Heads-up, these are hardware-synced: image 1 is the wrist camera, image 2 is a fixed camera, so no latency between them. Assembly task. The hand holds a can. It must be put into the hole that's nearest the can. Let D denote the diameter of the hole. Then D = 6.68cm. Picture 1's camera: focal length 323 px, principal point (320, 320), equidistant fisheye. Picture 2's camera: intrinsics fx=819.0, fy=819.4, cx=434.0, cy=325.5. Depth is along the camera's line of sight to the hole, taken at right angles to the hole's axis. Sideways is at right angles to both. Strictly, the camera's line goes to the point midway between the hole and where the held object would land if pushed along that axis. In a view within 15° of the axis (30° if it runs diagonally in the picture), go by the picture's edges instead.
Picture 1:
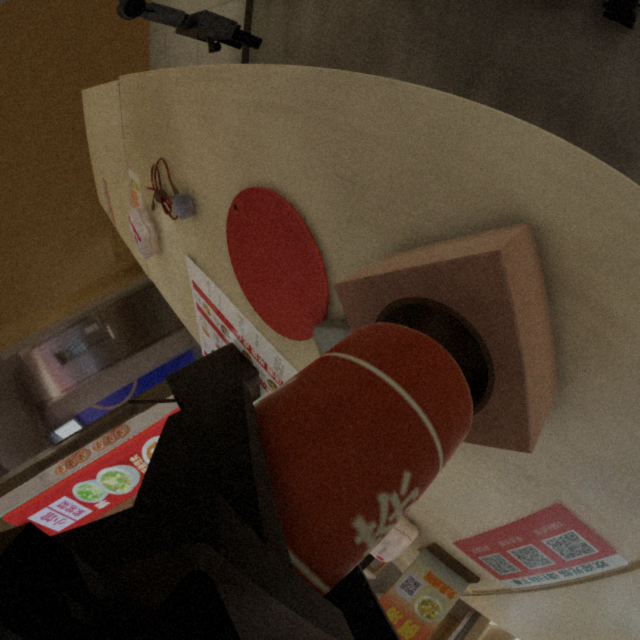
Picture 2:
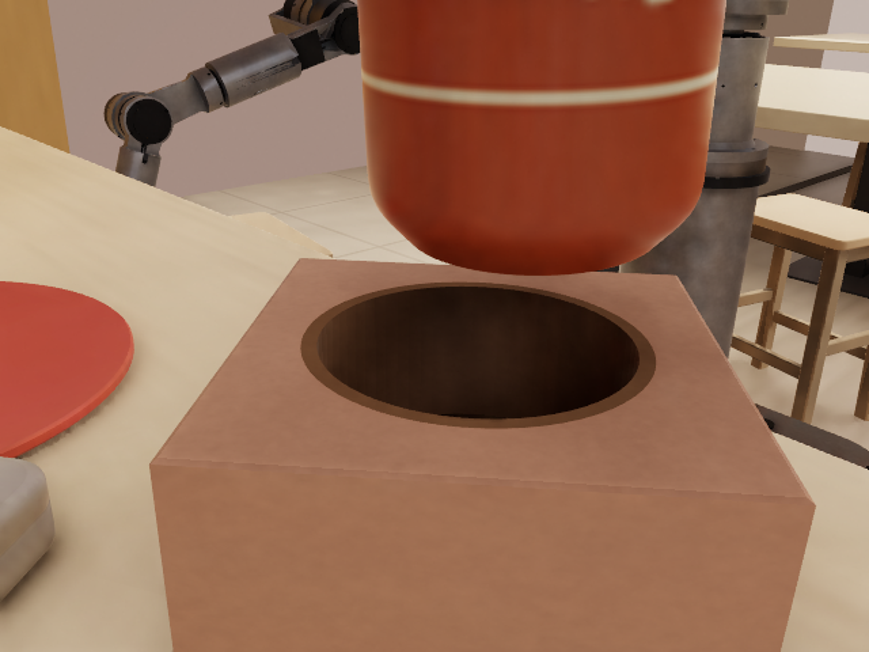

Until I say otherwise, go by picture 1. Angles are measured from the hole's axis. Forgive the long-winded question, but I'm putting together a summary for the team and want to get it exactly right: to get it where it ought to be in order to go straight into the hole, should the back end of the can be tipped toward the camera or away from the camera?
Toward
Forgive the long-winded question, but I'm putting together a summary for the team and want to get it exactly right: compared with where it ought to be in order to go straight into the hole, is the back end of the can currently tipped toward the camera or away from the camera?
Away
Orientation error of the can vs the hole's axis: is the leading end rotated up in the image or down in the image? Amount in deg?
1 degree up
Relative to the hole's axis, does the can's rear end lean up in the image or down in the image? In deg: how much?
1 degree down
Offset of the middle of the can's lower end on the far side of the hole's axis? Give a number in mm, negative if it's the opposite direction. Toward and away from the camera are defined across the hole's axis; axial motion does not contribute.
-12.2
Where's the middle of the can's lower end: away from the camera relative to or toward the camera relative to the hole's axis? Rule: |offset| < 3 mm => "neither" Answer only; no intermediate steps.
toward
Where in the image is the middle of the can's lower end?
(416, 377)
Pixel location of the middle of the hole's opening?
(428, 363)
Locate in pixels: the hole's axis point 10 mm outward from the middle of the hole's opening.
(418, 374)
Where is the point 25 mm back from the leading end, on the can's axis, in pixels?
(381, 413)
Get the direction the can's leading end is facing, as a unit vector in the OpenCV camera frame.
[0.72, -0.48, 0.51]
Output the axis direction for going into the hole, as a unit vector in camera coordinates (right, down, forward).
[0.72, -0.43, 0.55]
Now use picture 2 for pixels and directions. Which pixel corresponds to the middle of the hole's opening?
(477, 340)
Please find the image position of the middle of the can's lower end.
(530, 229)
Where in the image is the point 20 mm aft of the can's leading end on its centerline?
(533, 133)
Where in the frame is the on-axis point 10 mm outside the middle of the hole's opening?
(479, 296)
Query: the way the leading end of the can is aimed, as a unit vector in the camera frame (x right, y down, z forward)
[0.02, 0.90, 0.43]
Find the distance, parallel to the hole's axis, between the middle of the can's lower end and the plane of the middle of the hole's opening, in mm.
22.6 mm
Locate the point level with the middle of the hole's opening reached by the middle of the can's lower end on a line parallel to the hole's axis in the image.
(523, 330)
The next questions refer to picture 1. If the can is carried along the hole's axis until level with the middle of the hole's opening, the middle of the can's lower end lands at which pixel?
(441, 351)
